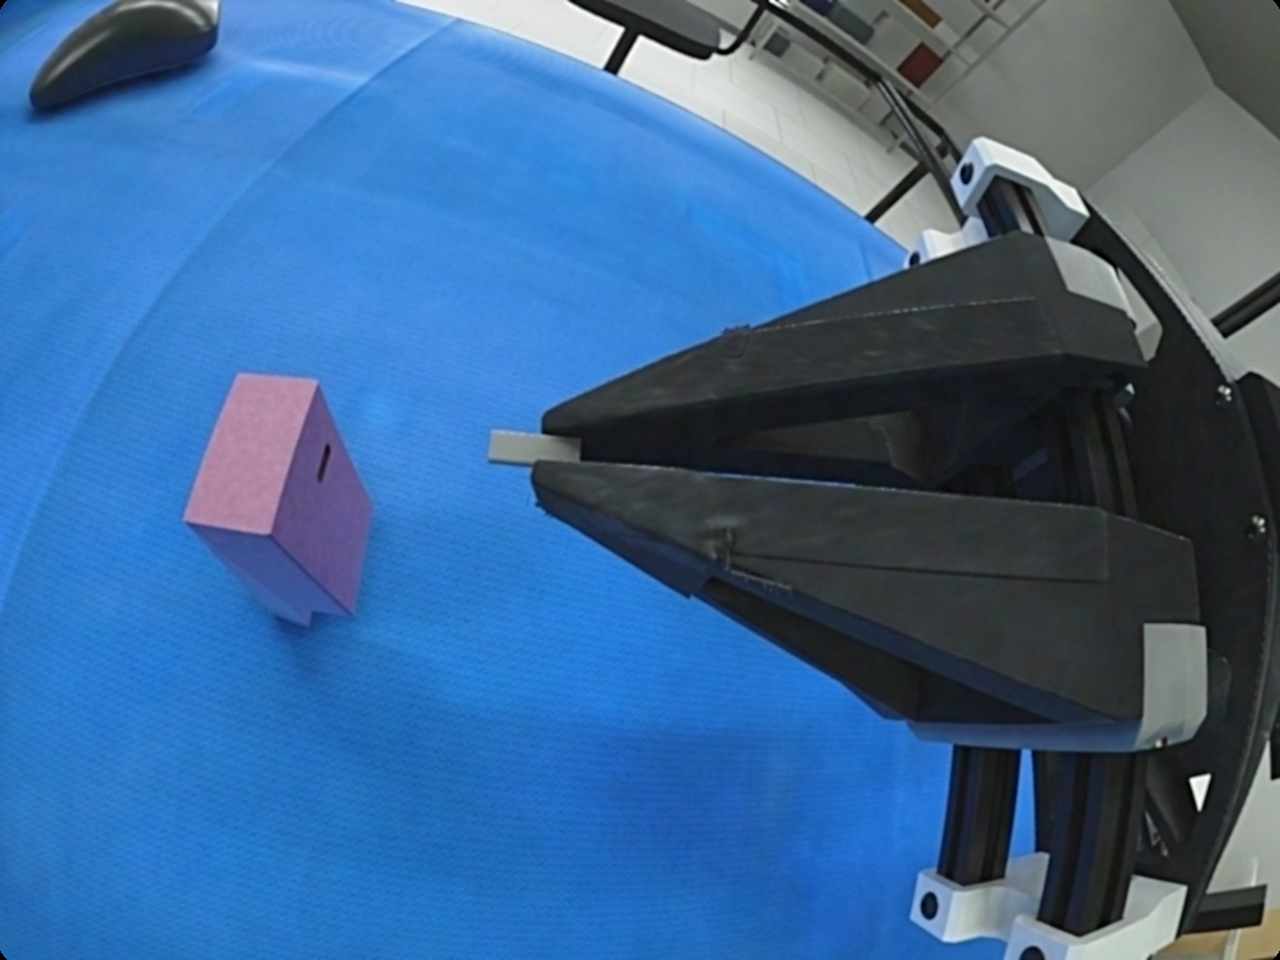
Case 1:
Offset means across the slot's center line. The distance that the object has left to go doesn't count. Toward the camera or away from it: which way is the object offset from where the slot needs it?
Away

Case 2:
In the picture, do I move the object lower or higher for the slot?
Move it lower in the picture.
